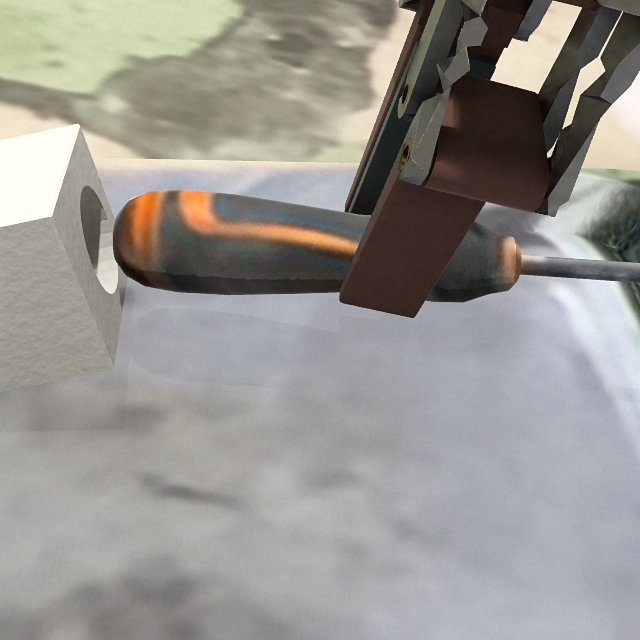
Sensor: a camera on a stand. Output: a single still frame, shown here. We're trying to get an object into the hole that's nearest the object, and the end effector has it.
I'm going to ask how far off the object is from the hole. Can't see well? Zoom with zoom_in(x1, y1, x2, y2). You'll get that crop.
zoom_in(0, 10, 370, 380)
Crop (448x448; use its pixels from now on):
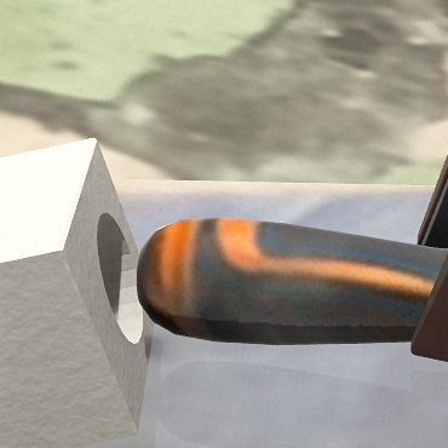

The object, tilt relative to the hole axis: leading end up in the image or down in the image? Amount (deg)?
15.5° up

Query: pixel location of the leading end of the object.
(139, 274)

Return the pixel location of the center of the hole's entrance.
(121, 278)

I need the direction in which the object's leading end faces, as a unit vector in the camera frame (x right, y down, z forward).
[-1.00, -0.07, 0.00]

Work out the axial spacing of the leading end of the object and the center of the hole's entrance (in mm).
4.3

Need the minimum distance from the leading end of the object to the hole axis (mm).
0.1
